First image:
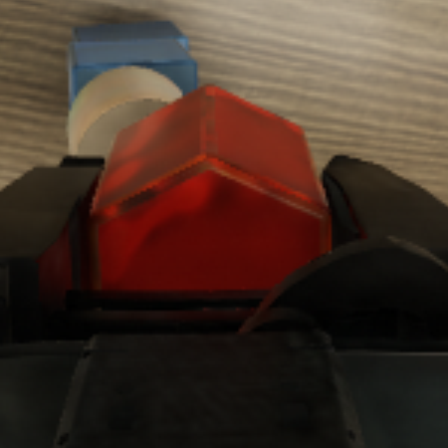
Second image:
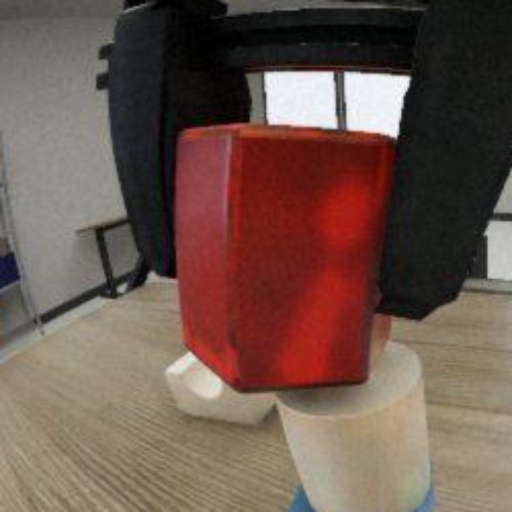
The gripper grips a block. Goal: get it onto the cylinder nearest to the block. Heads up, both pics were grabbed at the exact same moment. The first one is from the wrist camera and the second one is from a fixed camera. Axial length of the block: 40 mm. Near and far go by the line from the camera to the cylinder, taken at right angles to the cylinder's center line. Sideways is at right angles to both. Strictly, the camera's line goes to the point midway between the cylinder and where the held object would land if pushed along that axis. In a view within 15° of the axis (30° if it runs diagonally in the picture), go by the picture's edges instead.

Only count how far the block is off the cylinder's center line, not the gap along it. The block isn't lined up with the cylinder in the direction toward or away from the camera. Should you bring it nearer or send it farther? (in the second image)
Nearer
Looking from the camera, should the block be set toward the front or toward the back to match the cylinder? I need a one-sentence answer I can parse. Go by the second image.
It should be set toward the front.
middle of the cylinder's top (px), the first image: x=145, y=167
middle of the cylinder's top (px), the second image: x=345, y=370
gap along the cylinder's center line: 4.3 mm
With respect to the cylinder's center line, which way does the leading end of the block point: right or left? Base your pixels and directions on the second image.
left
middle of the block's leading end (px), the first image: x=209, y=178
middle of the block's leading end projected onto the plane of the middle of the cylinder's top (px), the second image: x=293, y=364
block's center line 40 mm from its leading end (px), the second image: x=300, y=132
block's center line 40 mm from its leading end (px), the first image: x=209, y=276
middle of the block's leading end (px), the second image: x=288, y=344
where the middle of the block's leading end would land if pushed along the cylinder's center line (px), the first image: x=204, y=171
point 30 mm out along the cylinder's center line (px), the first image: x=168, y=224
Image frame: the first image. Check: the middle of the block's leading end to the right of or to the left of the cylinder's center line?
right
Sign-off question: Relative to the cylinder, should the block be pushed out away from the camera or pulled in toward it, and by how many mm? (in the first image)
In toward the camera, 6.4 mm
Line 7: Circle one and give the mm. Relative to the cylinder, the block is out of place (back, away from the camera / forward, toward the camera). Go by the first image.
Back, away from the camera, 6.4 mm
